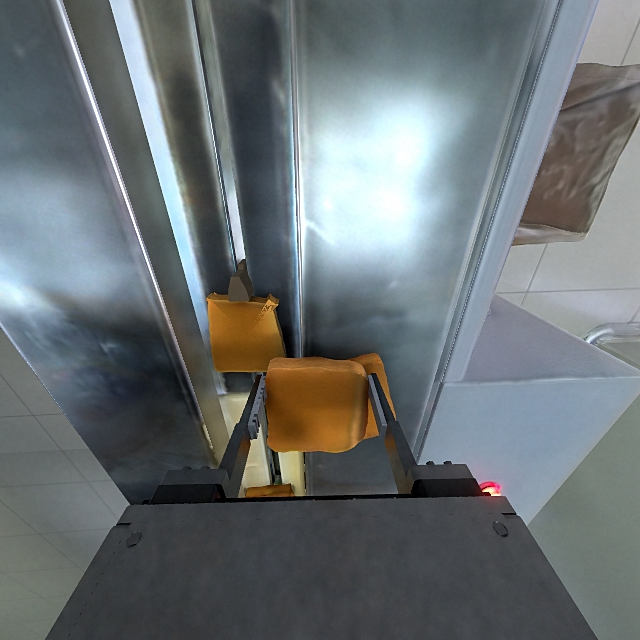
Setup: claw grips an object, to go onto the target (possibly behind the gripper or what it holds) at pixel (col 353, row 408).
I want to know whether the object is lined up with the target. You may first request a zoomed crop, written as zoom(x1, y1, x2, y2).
zoom(140, 220, 420, 500)
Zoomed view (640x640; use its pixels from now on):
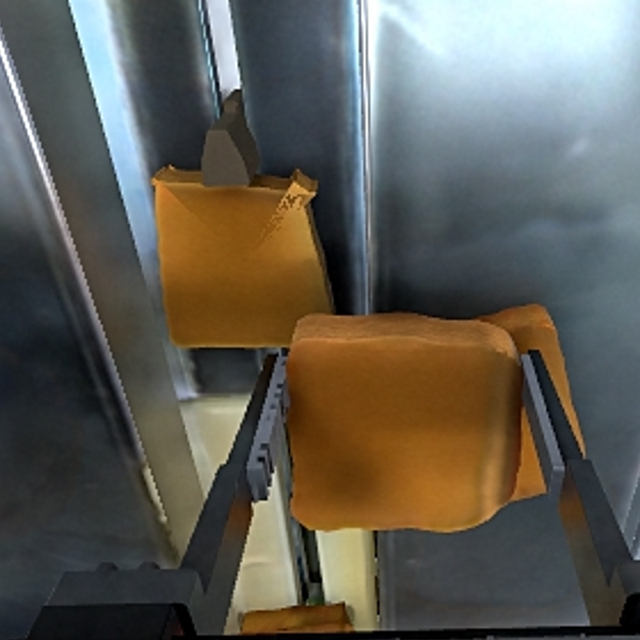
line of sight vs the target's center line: 49°
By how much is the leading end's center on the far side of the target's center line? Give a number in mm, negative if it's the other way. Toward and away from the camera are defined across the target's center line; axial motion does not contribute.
-19.4
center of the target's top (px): [487, 431]
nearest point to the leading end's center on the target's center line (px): [489, 442]
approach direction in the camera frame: [-0.05, -0.47, 0.88]
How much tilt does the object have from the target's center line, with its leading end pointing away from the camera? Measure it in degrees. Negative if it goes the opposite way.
0
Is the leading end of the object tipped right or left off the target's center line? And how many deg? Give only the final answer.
right, 2°
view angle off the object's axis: 47°
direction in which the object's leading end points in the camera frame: [-0.02, -0.48, 0.88]
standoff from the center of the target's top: 5.0 mm
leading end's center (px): [404, 416]
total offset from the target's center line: 35.1 mm
